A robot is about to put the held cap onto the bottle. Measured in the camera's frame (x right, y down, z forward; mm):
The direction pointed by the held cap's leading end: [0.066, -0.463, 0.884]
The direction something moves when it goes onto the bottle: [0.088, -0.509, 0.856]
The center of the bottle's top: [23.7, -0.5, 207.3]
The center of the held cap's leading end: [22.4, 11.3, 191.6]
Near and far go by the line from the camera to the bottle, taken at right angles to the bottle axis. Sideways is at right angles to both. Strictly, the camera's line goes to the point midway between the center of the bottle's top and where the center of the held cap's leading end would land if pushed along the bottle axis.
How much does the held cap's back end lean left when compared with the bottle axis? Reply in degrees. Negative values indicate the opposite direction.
-1
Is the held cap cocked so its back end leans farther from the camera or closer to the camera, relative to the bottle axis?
closer
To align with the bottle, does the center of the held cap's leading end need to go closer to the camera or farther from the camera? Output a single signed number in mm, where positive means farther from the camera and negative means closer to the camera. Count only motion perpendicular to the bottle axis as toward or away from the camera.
-2
